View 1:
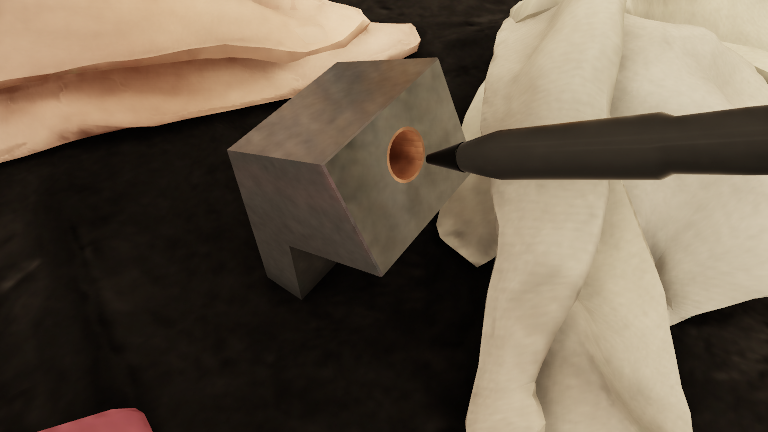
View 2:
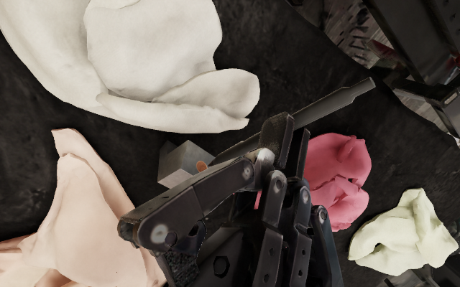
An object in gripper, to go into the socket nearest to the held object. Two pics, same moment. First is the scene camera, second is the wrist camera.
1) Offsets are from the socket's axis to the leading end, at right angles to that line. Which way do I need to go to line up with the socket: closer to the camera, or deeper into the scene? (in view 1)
Deeper into the scene.
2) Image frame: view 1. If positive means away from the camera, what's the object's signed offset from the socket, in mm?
-1.8 mm
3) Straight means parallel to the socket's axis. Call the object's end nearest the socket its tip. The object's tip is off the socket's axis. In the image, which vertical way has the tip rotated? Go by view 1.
Down
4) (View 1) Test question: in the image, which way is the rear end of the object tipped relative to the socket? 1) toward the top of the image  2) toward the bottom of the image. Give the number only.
1
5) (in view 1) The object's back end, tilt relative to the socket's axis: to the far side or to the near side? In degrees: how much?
Near side, 1 deg
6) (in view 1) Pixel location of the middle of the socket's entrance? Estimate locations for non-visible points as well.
[406, 155]
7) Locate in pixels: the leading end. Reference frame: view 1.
[428, 159]
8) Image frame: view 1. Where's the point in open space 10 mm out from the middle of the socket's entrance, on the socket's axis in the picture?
[439, 158]
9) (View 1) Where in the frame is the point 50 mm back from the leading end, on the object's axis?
[668, 145]
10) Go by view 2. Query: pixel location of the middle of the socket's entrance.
[202, 167]
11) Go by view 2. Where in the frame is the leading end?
[208, 165]
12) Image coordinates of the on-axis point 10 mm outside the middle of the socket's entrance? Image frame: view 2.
[208, 163]
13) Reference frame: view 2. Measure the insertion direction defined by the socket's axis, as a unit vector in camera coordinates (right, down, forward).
[-0.70, 0.41, 0.58]
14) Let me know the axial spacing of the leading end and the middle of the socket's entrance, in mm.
8.4 mm
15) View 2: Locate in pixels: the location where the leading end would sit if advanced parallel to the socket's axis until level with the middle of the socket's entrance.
[203, 168]
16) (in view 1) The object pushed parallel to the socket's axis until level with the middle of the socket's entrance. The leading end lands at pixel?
[401, 155]
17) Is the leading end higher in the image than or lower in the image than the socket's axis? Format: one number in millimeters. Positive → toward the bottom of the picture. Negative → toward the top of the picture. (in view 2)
1.8
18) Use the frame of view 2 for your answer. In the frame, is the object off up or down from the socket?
down
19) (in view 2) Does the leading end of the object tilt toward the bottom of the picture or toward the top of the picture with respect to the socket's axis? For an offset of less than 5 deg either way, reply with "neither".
neither
